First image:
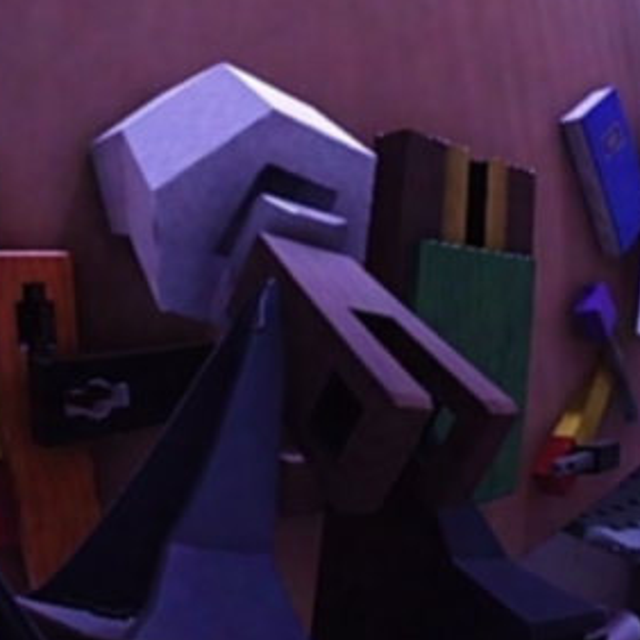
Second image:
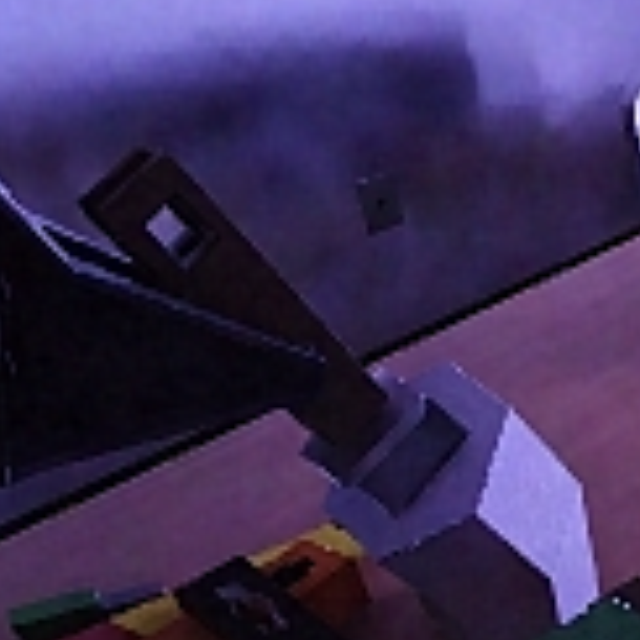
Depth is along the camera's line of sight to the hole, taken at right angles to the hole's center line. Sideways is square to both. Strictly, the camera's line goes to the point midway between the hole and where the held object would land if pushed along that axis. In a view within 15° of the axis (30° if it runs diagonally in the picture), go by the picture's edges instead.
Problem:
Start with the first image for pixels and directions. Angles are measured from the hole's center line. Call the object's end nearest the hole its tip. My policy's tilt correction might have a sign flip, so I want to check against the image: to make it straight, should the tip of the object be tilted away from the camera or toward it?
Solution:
The tip should be tilted toward the camera.

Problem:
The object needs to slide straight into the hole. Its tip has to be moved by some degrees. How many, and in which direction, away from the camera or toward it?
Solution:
13 degrees, toward the camera.

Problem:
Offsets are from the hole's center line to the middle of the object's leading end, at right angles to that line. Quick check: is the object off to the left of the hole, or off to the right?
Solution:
It's off to the left.

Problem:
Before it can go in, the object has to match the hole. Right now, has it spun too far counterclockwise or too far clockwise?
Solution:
counterclockwise

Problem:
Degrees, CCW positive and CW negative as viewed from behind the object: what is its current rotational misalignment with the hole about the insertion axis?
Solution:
5°

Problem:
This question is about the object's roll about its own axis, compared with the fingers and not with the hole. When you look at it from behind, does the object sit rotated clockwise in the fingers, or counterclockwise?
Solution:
counterclockwise

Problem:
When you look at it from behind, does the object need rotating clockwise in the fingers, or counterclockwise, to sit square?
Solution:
clockwise
